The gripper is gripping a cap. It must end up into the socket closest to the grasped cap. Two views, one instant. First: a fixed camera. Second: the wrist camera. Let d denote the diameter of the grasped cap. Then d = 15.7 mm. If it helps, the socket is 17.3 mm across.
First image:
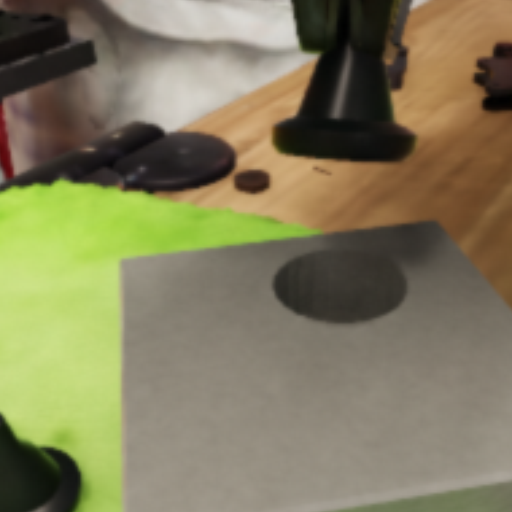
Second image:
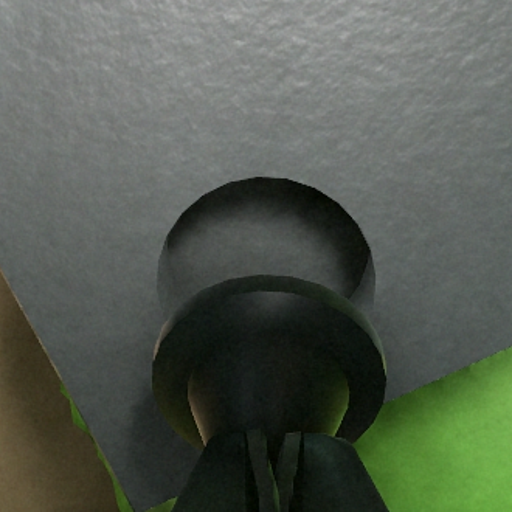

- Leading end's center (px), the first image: [341, 156]
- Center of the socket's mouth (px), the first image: [339, 283]
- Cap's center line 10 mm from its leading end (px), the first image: [352, 54]
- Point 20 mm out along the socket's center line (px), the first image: [349, 125]
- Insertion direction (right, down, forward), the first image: [0.04, 0.74, 0.67]
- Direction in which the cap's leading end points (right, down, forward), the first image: [-0.06, 0.91, 0.41]
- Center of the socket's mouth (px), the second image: [265, 282]
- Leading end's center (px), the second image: [269, 356]
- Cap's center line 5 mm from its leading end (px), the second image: [267, 407]
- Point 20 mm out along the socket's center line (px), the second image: [259, 384]
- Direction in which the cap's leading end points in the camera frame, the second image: [0.04, -0.51, 0.86]
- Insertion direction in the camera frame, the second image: [0.04, -0.20, 0.98]
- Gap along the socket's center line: 17 mm
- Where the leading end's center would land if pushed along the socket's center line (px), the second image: [273, 274]
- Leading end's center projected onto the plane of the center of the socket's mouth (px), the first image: [334, 285]
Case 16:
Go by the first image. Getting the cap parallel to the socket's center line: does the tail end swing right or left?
Left
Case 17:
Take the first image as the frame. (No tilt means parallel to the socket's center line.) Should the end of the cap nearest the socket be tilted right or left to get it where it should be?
right
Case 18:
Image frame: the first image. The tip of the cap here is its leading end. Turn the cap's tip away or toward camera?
away
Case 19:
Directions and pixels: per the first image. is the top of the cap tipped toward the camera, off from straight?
no
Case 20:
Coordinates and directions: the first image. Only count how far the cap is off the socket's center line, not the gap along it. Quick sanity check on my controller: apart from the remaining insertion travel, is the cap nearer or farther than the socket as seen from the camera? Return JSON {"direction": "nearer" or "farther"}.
{"direction": "nearer"}
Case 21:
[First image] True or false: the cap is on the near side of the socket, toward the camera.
True
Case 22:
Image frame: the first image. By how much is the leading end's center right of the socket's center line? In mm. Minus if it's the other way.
-1
